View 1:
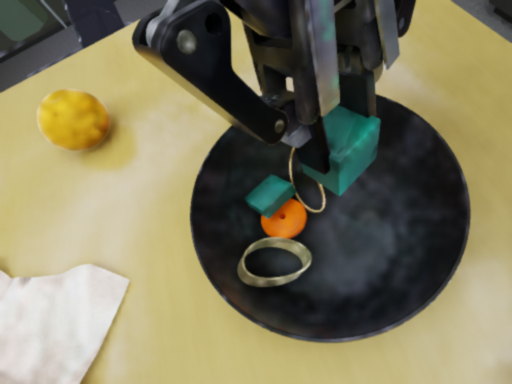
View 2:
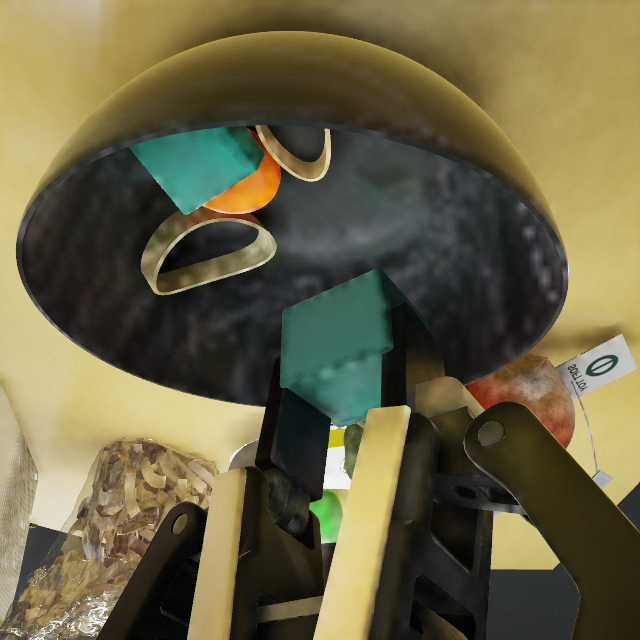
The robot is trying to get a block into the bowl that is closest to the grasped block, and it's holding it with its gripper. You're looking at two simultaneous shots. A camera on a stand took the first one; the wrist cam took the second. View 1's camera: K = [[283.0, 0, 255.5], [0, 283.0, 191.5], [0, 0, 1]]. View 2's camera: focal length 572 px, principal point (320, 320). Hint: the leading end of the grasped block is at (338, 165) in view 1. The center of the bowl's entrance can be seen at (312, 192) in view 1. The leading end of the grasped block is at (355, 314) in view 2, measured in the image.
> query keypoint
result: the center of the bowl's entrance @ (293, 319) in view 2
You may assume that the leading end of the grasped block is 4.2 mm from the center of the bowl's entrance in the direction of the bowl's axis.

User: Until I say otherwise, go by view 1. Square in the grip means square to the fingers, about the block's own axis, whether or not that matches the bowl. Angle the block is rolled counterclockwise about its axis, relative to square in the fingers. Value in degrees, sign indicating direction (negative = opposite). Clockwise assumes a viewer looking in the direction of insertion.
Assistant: 1

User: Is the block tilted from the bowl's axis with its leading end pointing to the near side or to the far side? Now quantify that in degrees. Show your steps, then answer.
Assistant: If it were straight, the block would be seen about 29° from end-on
It's seen about 37° from end-on
Its rear end leans 37 - 29 = 8° to the far side, so its leading end points to the near side
Answer: 8 degrees to the near side

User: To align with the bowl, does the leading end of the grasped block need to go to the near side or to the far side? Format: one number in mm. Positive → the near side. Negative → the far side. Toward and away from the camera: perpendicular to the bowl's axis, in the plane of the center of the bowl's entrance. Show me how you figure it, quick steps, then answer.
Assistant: View 1: leading end at (338, 165), bowl at (312, 192)
View 2: leading end at (355, 314), bowl at (293, 319)
Let g be the gap along the axis, d the offset away from view 1's camera, and s the offset to the right in view 1
s ≈ 17.1 mm
In view 1 it looks 14.0 mm out along the axis: 0.41 g + 0.91 d - 0.1 s = 14.0
In view 2 it looks -2.8 mm out along the axis: 0.87 g - 0.48 d + 0.06 s = -2.8
Solving: g = 4.1 mm, d = 15.4 mm
Answer: 15.4

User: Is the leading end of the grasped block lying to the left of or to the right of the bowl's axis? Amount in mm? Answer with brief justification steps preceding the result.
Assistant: Leading end at (338, 165), bowl at (312, 192)
Gap along the axis ≈ 4.2 mm
Pushed straight in, it lands at (338, 168)
Its miss has a component of 27.5 px right
Scale that way ≈ 1.61 px/mm
Offset = 27.5 / 1.61 = 17.1 mm
Answer: 17.1 mm right
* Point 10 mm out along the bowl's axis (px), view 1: (311, 185)
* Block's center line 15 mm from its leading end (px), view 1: (337, 150)
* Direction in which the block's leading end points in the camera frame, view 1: [0.27, 0.53, 0.81]
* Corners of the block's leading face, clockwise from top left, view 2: (279, 309), (379, 264), (430, 318), (335, 354)
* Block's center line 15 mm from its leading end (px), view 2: (355, 354)
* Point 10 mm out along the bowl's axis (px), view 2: (292, 346)
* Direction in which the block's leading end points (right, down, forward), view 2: [0.03, -0.80, 0.60]
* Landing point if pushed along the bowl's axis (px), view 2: (355, 302)

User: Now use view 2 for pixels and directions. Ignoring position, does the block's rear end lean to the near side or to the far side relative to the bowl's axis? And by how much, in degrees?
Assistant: 8 degrees to the near side

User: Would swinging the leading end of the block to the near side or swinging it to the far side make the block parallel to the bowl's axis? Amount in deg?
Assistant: 8 degrees to the near side
